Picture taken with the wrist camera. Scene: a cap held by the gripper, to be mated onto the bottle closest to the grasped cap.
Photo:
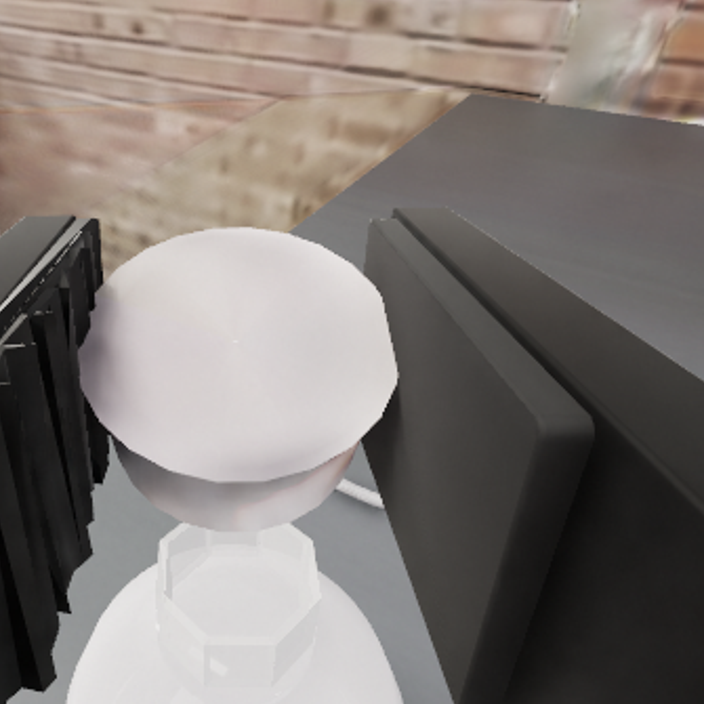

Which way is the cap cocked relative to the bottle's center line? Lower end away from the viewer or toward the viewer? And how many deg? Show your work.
Lower end at (233, 416)
10 mm back along its center line: (234, 371)
If it were straight, that would be at (234, 355)
The difference has a component of 13.7 px toward the viewer
At about 5.24 px/mm, that's 13.7 / 5.24 = 2.6 mm
Its upper end leans asin(2.6 / 10) = 15° that way, so its lower end points away from the viewer
Final answer: 15° away
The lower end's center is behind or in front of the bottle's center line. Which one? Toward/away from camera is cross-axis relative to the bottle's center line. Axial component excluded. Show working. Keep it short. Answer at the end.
Lower end at (233, 416), bottle at (236, 567)
Gap along the axis ≈ 28.3 mm
Pushed straight on, it lands at (231, 545)
Its miss has a component of 22.0 px away from the viewer
Scale that way ≈ 5.48 px/mm
Offset = 22.0 / 5.48 = 4.0 mm
Final answer: behind
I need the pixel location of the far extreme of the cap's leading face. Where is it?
(236, 323)
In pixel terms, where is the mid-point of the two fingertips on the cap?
(232, 321)
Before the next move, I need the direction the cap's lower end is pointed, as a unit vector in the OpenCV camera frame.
[0.04, 0.57, 0.82]
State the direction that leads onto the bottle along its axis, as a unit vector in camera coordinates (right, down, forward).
[0.03, 0.77, 0.64]
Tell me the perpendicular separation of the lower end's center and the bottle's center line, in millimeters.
4.1
